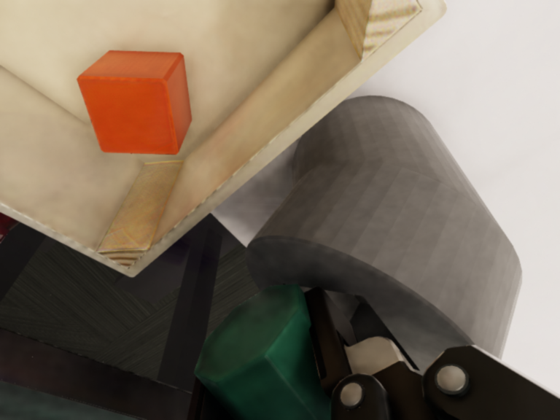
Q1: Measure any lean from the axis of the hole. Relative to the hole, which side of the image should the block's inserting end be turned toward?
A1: Left
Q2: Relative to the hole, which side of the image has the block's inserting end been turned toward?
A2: Right
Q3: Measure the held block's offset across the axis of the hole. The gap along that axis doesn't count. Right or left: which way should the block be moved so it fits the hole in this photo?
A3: right
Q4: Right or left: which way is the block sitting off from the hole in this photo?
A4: left
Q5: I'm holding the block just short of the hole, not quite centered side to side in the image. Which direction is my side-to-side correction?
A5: Rightward.
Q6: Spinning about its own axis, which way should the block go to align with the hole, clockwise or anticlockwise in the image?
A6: It should go clockwise.
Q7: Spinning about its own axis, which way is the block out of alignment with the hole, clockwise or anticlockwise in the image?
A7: It's out anticlockwise.
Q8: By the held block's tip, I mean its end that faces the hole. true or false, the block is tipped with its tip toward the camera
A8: false
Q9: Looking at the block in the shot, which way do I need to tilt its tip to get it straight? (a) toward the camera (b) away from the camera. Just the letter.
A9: a
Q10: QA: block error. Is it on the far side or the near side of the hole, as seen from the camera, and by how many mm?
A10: Near side, 6 mm
